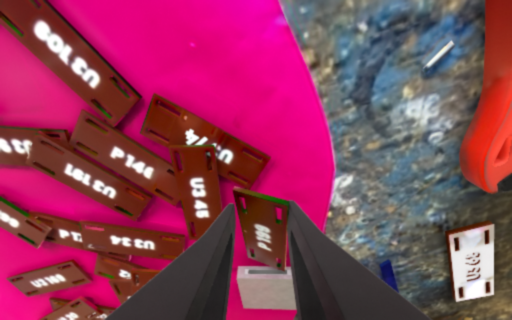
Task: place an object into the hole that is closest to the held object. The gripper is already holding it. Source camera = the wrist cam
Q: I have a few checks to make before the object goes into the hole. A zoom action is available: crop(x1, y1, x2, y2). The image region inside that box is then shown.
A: crop(190, 140, 370, 320)
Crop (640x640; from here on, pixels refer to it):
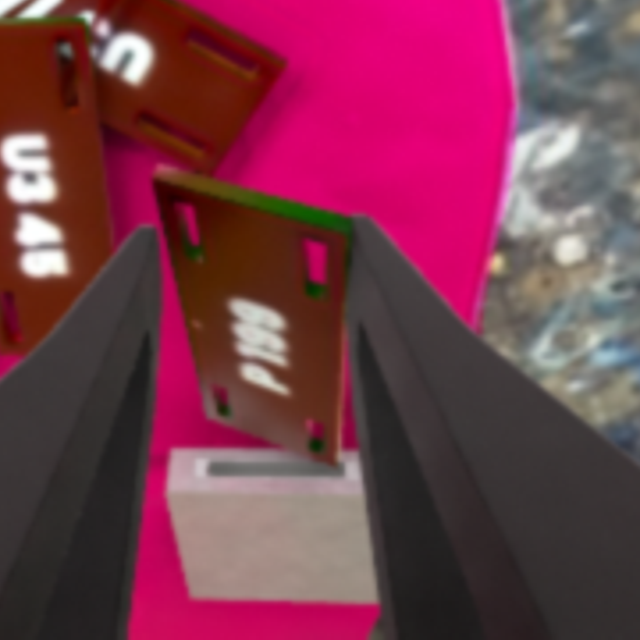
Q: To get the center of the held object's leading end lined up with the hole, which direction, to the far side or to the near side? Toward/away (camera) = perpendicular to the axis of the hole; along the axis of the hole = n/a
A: Near side
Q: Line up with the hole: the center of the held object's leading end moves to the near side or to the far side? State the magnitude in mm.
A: Near side, 2 mm
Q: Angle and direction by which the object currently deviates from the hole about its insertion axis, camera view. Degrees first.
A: 20° clockwise
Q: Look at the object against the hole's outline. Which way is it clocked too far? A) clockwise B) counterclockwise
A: A
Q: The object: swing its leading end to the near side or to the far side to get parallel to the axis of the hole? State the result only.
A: Near side
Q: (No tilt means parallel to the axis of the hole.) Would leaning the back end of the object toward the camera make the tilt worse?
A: Yes
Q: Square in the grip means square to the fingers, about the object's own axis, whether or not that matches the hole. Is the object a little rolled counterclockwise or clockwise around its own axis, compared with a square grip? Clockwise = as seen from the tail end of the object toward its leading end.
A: Clockwise
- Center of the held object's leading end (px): (271, 436)
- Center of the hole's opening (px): (276, 469)
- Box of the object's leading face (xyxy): [206, 406, 340, 468]
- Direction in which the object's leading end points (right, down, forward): [0.07, 0.73, 0.68]
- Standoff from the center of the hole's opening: 9 mm
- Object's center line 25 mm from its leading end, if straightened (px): (267, 365)
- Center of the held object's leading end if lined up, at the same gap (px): (274, 445)
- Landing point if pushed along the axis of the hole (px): (273, 459)
